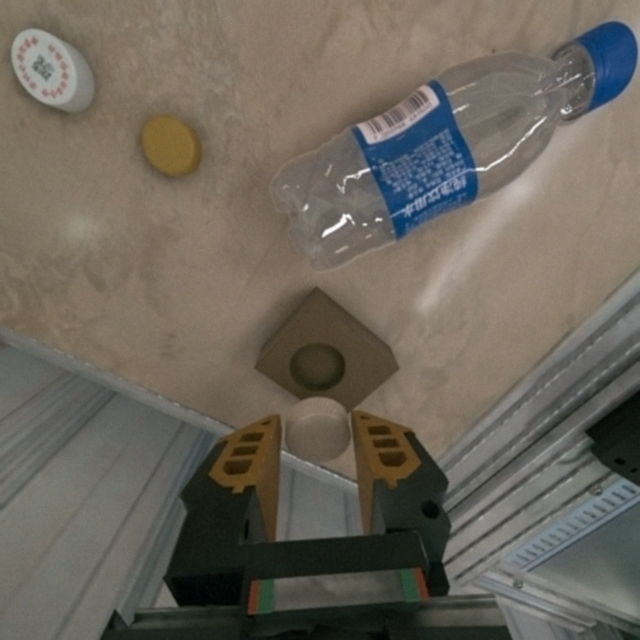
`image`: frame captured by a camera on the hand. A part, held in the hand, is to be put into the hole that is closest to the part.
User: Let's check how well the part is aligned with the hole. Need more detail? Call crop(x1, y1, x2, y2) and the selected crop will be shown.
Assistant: crop(250, 310, 400, 460)
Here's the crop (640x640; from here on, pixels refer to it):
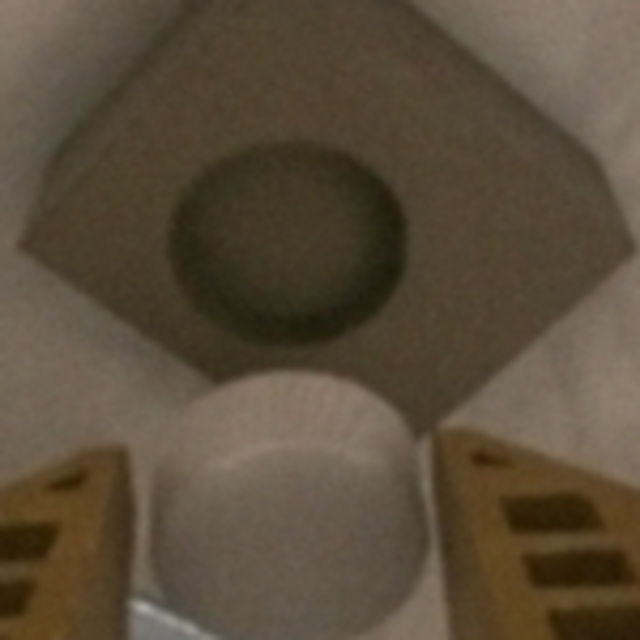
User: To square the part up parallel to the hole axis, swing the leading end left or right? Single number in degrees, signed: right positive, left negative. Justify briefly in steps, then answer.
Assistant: Leading end at (286, 478)
10 mm back along its center line: (289, 535)
If it were straight, that would be at (285, 535)
The difference has a component of 4.6 px right
At about 7.88 px/mm, that's 4.6 / 7.88 = 0.6 mm
Its tail end leans asin(0.6 / 10) = 3° that way, so its leading end points left
Final answer: 3
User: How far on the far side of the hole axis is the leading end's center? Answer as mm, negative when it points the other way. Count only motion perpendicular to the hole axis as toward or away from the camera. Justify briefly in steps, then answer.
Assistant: Leading end at (286, 478), hole at (288, 248)
Gap along the axis ≈ 31.4 mm
Pushed straight in, it lands at (288, 334)
Its miss has a component of 86.5 px farther from the camera
Scale that way ≈ 5.41 px/mm
Offset = 86.5 / 5.41 = 16.0 mm
Final answer: 16.0
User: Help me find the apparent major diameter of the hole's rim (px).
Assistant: 242 px
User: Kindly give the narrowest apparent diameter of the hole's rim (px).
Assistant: 204 px
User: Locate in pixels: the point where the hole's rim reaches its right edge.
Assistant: (409, 250)
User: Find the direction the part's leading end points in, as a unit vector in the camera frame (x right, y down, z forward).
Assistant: [-0.06, -0.41, 0.91]
